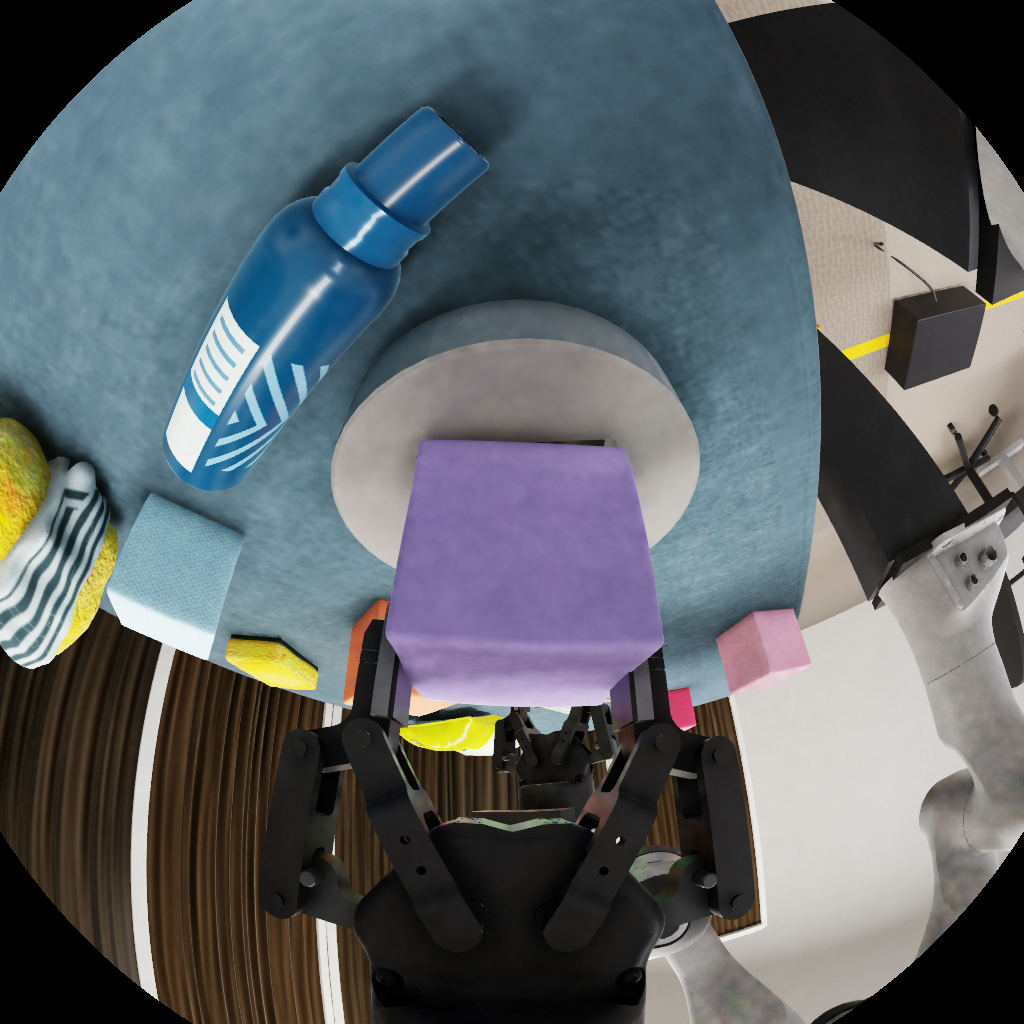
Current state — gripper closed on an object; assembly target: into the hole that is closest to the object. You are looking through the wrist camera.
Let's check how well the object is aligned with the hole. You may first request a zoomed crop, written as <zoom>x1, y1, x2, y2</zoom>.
<zoom>210, 280, 670, 740</zoom>
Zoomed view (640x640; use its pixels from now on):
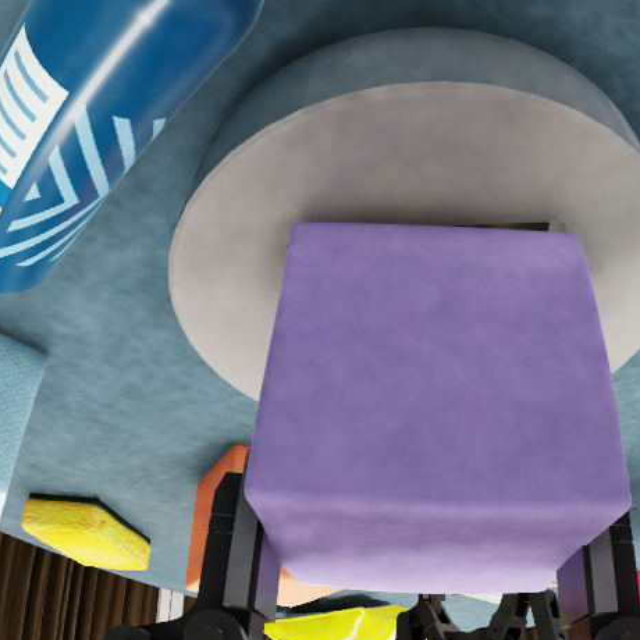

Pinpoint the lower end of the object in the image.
[429, 313]

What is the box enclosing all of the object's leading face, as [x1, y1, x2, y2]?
[291, 218, 579, 382]

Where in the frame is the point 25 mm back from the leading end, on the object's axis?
[429, 389]

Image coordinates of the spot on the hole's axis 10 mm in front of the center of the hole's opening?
[431, 346]

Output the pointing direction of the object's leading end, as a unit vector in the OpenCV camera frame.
[0.01, -0.79, 0.61]

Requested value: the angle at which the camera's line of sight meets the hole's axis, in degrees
51

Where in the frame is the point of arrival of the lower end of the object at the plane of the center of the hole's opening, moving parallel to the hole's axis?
[428, 303]

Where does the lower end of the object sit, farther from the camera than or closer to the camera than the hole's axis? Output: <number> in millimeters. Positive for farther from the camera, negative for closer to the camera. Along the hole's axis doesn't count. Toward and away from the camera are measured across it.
-7

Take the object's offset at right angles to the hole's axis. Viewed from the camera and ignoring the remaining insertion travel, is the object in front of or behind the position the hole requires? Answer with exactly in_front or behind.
in_front

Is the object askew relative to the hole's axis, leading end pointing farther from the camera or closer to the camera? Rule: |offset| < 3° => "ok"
ok

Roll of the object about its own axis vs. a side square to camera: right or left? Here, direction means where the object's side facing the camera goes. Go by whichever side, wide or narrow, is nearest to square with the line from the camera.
right

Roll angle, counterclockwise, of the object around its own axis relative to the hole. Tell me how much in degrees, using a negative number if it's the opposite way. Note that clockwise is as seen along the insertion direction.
-4

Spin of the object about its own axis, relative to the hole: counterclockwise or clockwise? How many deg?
4° clockwise
